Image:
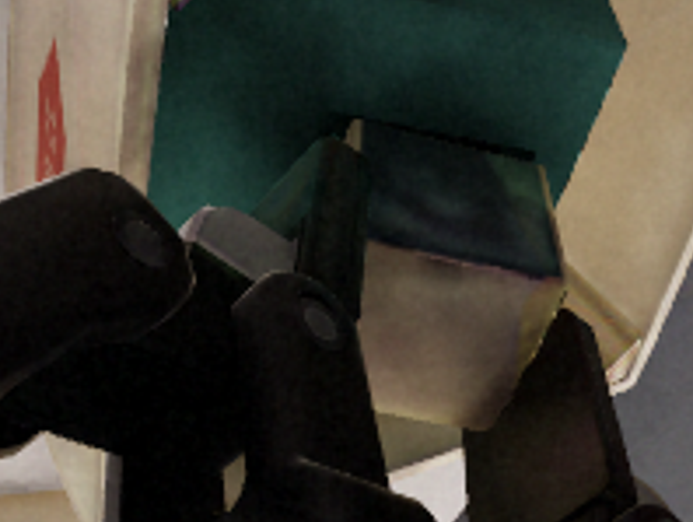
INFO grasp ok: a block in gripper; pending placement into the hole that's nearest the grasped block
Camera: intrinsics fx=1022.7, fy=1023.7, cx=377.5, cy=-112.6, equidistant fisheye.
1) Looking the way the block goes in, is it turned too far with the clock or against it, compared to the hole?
With it
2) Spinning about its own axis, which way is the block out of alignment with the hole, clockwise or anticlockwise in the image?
It's out clockwise.
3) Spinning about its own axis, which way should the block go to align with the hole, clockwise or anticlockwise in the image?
It should go anticlockwise.
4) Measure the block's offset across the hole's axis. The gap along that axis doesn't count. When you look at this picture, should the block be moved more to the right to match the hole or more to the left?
left
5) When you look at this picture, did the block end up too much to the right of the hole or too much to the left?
right
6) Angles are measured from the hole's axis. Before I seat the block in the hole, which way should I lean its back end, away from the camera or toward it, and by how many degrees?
Away from the camera, by 5 degrees.
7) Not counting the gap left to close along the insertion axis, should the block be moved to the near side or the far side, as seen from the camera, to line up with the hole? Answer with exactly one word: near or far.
far
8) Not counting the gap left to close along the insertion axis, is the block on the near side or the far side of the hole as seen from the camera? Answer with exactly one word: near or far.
near
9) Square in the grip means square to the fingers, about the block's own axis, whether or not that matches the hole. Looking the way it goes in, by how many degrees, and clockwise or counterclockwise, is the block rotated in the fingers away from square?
It's rotated 25° counterclockwise away from square.
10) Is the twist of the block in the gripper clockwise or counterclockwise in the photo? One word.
counterclockwise
